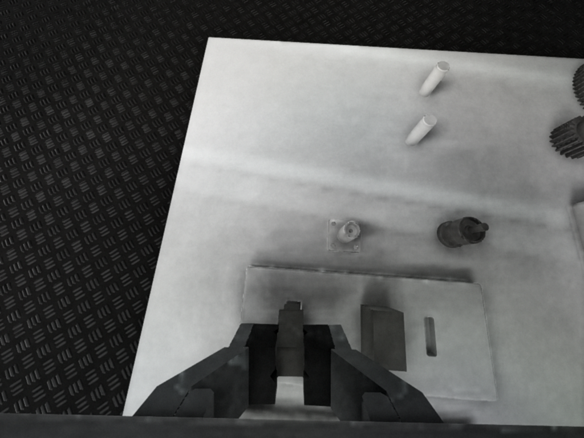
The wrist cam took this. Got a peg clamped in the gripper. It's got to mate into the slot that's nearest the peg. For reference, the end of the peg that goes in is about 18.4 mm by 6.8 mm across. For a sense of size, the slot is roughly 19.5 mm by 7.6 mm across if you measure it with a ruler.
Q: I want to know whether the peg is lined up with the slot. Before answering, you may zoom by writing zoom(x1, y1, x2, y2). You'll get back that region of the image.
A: zoom(240, 270, 350, 380)
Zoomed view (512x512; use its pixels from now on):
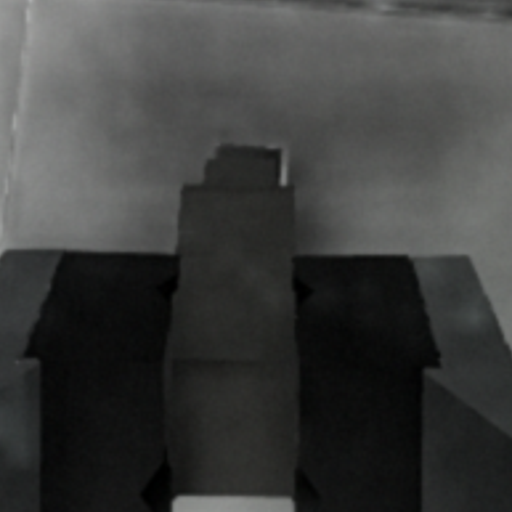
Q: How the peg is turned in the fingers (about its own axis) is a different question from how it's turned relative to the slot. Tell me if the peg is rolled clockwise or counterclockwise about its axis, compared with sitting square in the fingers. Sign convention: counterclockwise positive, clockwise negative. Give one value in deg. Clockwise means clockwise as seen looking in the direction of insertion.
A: 0
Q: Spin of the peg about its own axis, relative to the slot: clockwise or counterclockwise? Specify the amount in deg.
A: counterclockwise, 4°
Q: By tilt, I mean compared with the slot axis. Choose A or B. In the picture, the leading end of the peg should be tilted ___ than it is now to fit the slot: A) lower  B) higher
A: A
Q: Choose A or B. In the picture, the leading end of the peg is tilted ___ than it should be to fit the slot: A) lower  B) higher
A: B
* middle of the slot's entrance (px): (245, 248)
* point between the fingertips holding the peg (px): (237, 327)
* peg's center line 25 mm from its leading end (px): (232, 422)
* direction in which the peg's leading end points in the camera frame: [0.02, 0.02, 1.00]
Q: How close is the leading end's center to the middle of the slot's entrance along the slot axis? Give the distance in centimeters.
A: Unclear when looking along the axis: roughly 0.00 to 0.80 cm. A look from the side would help.
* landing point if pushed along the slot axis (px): (241, 245)
